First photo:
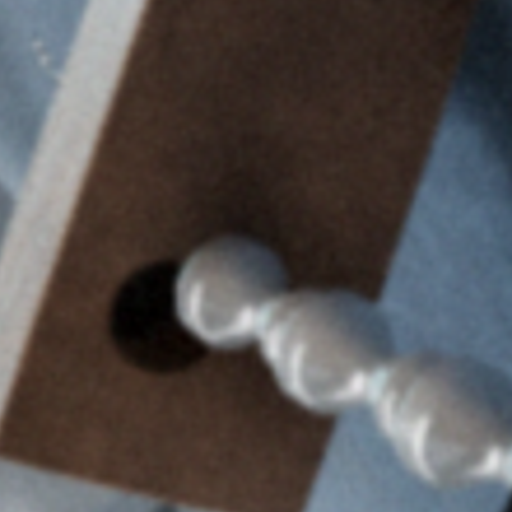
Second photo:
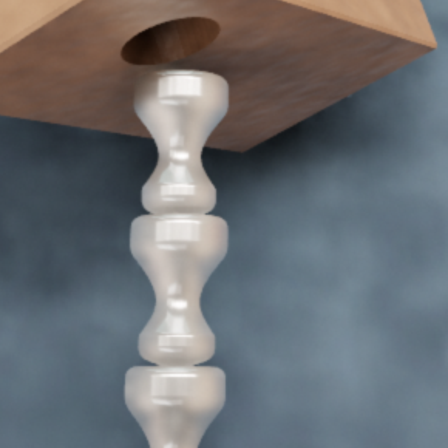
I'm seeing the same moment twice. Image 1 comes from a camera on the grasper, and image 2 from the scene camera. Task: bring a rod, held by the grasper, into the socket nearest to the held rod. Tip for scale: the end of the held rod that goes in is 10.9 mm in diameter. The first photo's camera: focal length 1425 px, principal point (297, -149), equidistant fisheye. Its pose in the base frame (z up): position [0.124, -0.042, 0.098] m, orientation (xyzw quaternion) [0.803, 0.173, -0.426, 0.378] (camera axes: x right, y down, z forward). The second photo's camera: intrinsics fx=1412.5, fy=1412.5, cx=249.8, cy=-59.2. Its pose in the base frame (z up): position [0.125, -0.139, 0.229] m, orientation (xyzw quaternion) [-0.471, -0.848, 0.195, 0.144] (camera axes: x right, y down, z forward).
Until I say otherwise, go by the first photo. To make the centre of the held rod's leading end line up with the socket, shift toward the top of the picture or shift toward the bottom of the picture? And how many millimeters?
down, 3.5 mm
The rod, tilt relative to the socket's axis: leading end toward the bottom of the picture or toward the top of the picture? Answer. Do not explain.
up
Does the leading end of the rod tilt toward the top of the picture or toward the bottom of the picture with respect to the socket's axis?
up
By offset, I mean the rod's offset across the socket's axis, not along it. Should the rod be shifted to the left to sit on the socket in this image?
Yes
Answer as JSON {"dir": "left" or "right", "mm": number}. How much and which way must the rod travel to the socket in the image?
{"dir": "left", "mm": 4.8}
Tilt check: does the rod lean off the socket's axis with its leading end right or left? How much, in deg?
left, 17°
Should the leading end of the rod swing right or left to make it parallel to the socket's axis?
right
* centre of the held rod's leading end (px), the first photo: (219, 284)
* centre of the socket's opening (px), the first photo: (166, 317)
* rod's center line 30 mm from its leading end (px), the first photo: (426, 401)
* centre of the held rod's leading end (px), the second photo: (181, 78)
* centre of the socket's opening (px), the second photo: (170, 41)
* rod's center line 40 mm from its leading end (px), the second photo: (173, 443)
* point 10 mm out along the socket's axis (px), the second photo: (194, 122)
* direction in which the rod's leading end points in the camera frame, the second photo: [0.01, -0.95, 0.31]
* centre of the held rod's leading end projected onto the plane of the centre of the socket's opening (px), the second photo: (176, 60)
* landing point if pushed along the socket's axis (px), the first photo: (212, 280)
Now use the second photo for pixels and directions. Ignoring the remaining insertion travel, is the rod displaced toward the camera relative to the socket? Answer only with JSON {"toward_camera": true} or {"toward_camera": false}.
{"toward_camera": false}
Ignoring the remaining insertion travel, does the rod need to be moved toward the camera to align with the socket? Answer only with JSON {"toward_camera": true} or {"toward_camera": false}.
{"toward_camera": true}
